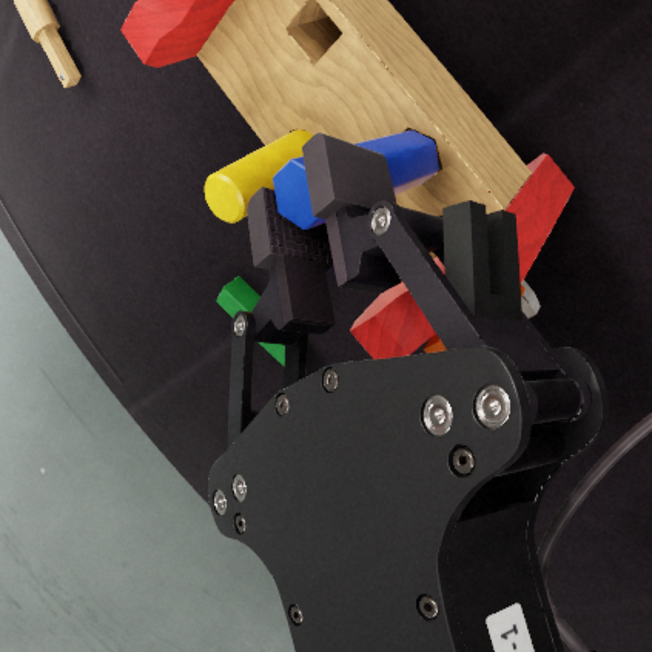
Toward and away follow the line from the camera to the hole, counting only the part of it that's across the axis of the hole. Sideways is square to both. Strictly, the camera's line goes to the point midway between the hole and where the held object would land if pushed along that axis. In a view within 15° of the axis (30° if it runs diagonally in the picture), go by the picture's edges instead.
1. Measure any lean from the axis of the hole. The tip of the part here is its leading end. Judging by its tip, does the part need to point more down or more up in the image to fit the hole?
up
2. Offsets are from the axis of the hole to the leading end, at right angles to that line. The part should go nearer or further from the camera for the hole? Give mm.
Further, 1 mm.
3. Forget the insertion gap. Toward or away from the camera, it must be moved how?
Away from the camera
